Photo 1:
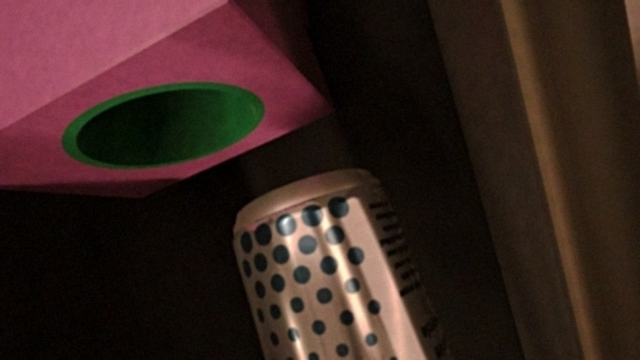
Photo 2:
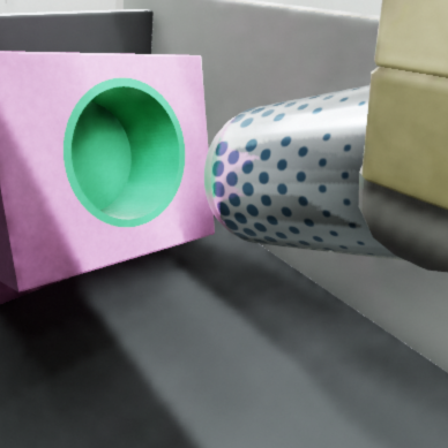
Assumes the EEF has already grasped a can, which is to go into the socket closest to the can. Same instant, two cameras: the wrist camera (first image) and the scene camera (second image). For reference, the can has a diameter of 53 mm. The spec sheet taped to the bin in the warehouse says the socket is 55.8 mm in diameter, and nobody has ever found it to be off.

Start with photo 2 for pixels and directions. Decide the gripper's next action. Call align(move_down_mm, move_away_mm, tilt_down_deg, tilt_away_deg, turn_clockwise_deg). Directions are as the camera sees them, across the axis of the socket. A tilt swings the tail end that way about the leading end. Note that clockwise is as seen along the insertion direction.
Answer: align(-11.1, -32.9, 1, 0, 0)
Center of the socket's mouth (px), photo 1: (174, 133)
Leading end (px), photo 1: (303, 194)
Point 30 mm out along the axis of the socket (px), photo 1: (197, 217)
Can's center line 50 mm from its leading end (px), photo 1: (355, 346)
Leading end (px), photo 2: (242, 176)
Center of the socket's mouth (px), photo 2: (130, 154)
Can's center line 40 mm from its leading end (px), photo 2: (336, 173)
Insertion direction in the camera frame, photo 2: [-0.57, -0.10, 0.81]
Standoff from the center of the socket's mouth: 33 mm
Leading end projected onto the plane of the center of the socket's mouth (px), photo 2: (187, 177)
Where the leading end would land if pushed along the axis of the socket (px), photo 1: (273, 106)
